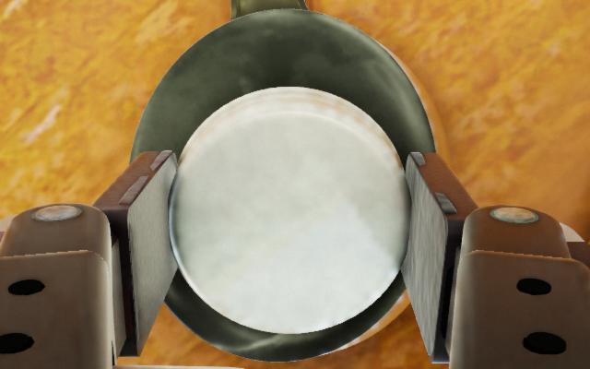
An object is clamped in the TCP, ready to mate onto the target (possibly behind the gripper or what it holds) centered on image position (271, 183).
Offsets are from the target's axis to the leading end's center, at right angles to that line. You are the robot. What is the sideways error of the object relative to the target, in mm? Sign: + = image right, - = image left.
+5.8 mm
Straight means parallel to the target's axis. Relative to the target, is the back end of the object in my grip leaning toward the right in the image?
Yes
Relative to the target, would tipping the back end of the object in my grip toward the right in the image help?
No
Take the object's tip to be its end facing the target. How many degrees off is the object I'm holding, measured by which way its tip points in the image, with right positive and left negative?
-9°
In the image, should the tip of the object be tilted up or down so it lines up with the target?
down
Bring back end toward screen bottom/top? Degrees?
Toward screen top, 18°
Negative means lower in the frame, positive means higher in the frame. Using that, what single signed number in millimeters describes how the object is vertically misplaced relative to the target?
-4.1 mm
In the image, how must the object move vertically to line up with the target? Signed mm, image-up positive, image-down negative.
+4.1 mm
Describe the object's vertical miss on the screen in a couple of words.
Too far down
